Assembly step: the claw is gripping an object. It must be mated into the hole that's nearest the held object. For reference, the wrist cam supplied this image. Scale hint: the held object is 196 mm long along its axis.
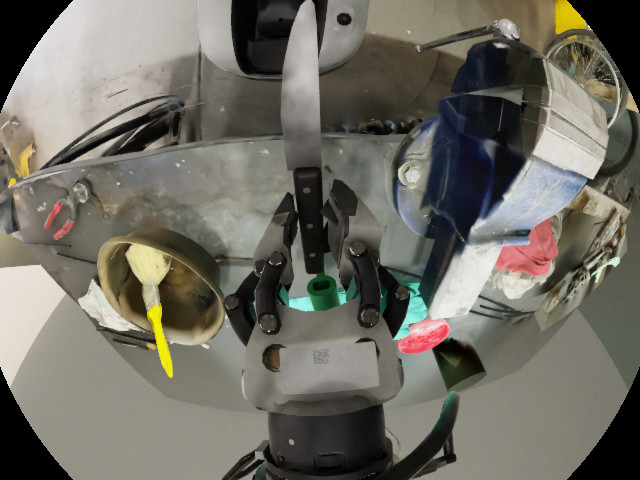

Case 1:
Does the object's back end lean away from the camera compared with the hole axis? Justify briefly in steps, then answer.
If it were straight, the object would be seen about 50° from end-on
It's seen about 34° from end-on
Its back end leans 50 - 34 = 16° towards the camera, so its leading end points away from the camera
So: No
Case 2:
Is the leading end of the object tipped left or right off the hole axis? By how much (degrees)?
6 degrees left
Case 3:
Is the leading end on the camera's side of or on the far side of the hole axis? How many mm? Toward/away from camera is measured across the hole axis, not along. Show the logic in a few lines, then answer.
Leading end at [315, 270], hole at [321, 285]
Gap along the axis ≈ 28.2 mm
Pushed straight in, it lands at [321, 291]
Its miss has a component of 5.9 px towards the camera
Scale that way ≈ 0.71 px/mm
Offset = 5.9 / 0.71 = 8.3 mm
So: 8.3 mm to the camera's side
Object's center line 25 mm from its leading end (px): [313, 252]
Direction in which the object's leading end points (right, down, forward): [0.03, 0.66, 0.75]
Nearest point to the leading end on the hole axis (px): [315, 264]
